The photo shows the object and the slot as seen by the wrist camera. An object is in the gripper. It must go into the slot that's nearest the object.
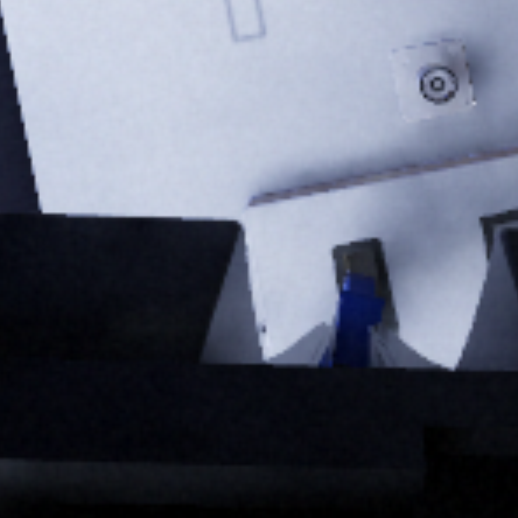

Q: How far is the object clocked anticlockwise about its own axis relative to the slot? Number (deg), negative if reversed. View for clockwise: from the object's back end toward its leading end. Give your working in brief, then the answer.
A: Across its leading end, its midline runs from x=338, y=306 to x=365, y=312
Matched to the slot, that would run from x=338, y=311 to x=365, y=307
So it's rolled about 25° clockwise
Answer: -25

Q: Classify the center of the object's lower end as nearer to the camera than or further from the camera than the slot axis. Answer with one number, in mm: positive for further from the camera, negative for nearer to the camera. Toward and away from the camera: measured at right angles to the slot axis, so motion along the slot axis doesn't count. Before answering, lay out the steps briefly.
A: Leading end at x=351, y=309, slot at x=365, y=292
Gap along the axis ≈ 3.1 mm
Pushed straight in, it lands at x=352, y=304
Its miss has a component of 12.3 px further from the camera
Scale that way ≈ 4.26 px/mm
Offset = 12.3 / 4.26 = 2.9 mm
Answer: 2.9

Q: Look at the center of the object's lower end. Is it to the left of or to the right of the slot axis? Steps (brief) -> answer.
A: Leading end at x=351, y=309, slot at x=365, y=292
Gap along the axis ≈ 3.1 mm
Pushed straight in, it lands at x=352, y=304
Its miss has a component of 12.4 px to the left
Scale that way ≈ 4.28 px/mm
Offset = 12.4 / 4.28 = 2.9 mm
Answer: Left

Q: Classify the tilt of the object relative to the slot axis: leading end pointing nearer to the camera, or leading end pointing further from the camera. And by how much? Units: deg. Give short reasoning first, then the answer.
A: If it were straight, the object would be seen about 22° from end-on
It's seen about 33° from end-on
Its back end leans 33 - 22 = 11° further from the camera, so its leading end points nearer to the camera
Answer: Nearer, 11°

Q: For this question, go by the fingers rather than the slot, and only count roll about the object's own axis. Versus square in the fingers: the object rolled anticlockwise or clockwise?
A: Clockwise

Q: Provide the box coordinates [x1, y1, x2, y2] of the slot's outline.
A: [341, 248, 388, 336]

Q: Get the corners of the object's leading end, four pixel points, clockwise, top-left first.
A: x=348, y=271, x=375, y=277, x=355, y=346, x=328, y=340
